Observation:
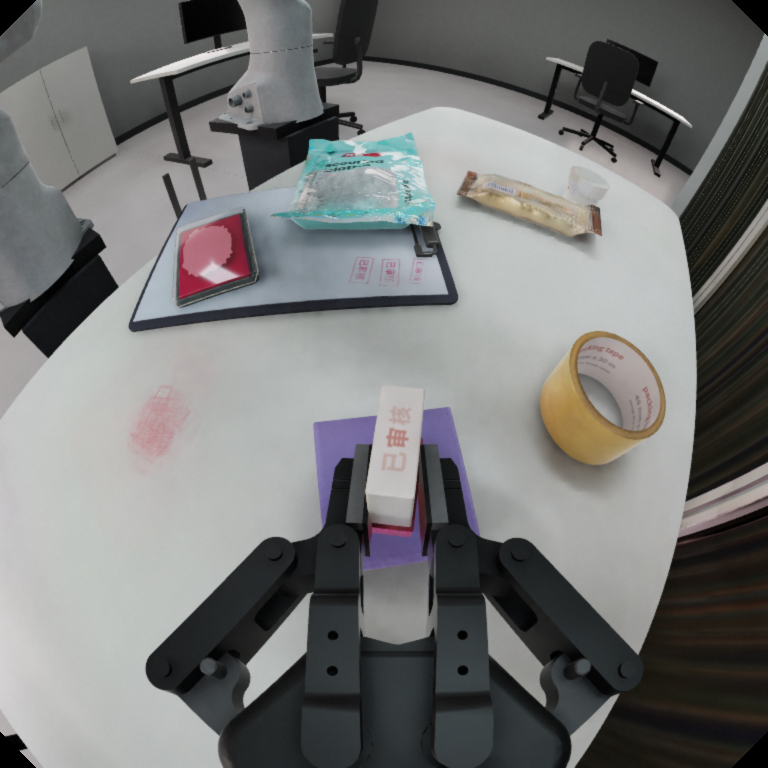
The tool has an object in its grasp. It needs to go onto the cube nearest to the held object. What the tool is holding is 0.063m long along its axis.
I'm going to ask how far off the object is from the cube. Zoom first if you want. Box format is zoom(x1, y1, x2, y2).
zoom(240, 340, 600, 700)
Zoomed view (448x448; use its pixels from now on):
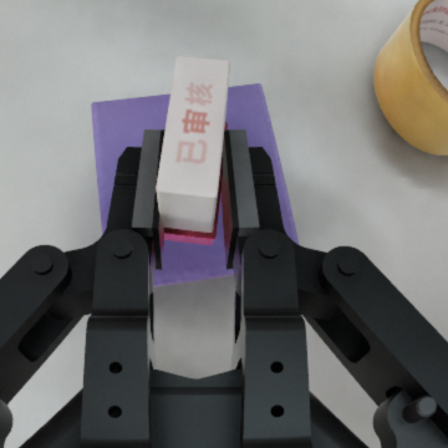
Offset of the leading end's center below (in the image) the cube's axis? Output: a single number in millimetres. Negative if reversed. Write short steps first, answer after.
Leading end at [192, 189], cube at [192, 180]
Gap along the axis ≈ 3.2 mm
Pushed straight on, it lands at [192, 191]
Its miss has a component of 10.9 px toward the bottom of the picture
Scale that way ≈ 2.74 px/mm
Offset = 10.9 / 2.74 = 4.0 mm
So: 4.0
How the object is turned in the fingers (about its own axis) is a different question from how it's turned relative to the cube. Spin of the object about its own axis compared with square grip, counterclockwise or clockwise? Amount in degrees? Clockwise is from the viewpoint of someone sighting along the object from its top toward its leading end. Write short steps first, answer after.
Across its leading end, its midline runs from [167, 186] to [218, 192]
Square in the fingers, that would run from [167, 189] to [218, 189]
So it's rolled about 7° clockwise
So: clockwise, 7 deg
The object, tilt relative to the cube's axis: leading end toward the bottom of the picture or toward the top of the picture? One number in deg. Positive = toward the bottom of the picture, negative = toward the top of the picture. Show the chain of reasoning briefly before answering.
Leading end at [192, 189]
50 mm back along its center line: [194, 142]
If it were straight, that would be at [208, 142]
The difference has a component of 0.6 px toward the top of the picture
At about 3.96 px/mm, that's 0.6 / 3.96 = 0.2 mm
Its top leans asin(0.2 / 50) = 0° that way
So: 0
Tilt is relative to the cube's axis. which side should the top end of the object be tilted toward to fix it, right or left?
right
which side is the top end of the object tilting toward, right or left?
left
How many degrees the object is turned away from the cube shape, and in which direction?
16° clockwise
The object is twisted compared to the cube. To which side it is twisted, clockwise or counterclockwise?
Clockwise
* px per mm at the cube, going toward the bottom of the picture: 2.7
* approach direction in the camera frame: [-0.05, 0.50, 0.86]
